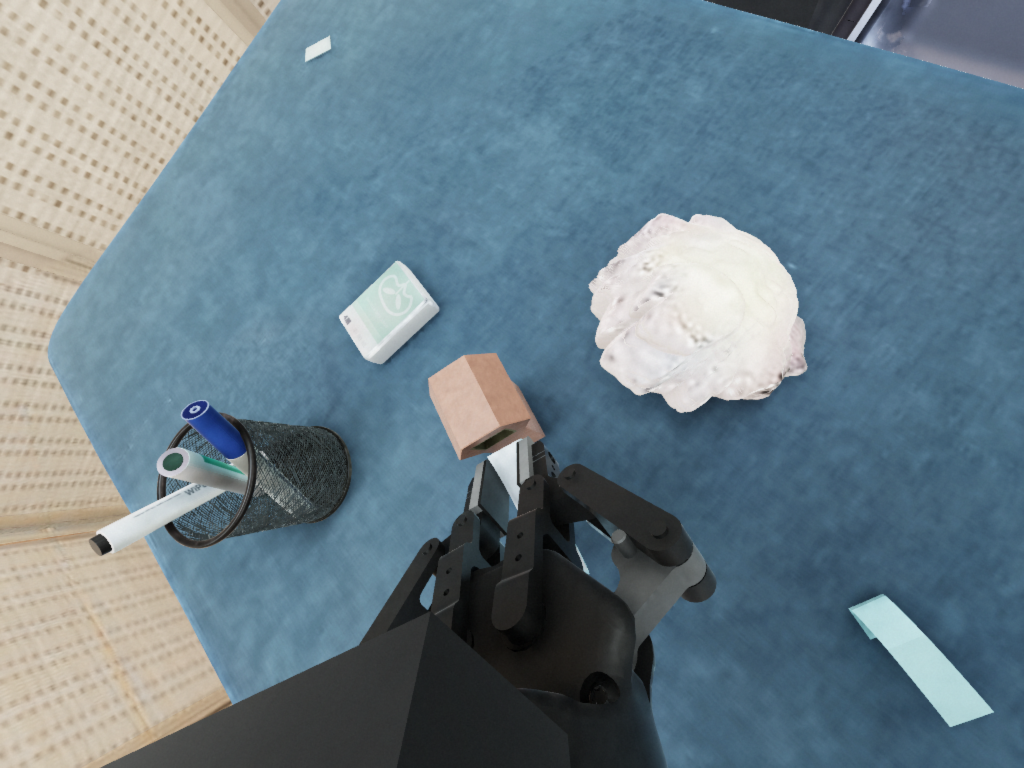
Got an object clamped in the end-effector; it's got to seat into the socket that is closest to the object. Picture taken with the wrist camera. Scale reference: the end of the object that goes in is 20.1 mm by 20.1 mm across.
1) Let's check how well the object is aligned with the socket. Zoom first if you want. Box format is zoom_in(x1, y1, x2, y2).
zoom_in(440, 390, 540, 490)
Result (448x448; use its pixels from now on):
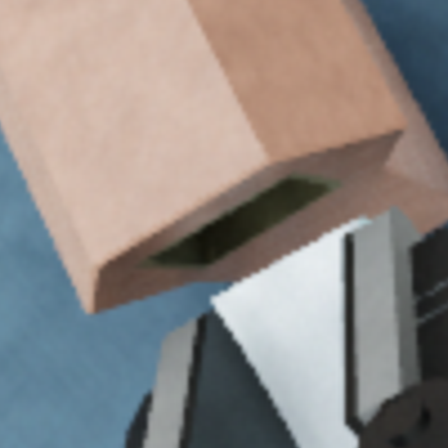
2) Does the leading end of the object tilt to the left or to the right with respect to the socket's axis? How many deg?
right, 1°
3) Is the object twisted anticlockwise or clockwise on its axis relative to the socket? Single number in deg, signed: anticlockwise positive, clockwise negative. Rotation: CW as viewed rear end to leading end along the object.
-7
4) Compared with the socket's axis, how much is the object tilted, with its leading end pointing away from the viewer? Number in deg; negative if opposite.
-1
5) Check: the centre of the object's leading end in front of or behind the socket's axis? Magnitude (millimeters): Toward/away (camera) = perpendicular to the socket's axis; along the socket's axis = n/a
Hard to tell from this view: somewhere between 3 mm in front and 8 mm behind. I'd look again from closer, or from another side.
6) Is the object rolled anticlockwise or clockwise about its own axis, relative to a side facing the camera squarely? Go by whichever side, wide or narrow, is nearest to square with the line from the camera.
anticlockwise
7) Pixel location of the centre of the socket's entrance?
(245, 223)
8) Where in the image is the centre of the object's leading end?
(296, 251)
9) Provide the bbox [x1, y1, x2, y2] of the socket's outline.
[144, 177, 339, 265]
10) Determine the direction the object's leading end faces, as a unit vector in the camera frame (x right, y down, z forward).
[-0.44, -0.85, 0.29]
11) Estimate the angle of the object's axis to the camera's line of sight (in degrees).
81°
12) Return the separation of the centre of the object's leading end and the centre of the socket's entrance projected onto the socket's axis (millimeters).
6 mm
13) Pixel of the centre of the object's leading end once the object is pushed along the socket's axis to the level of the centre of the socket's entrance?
(273, 205)
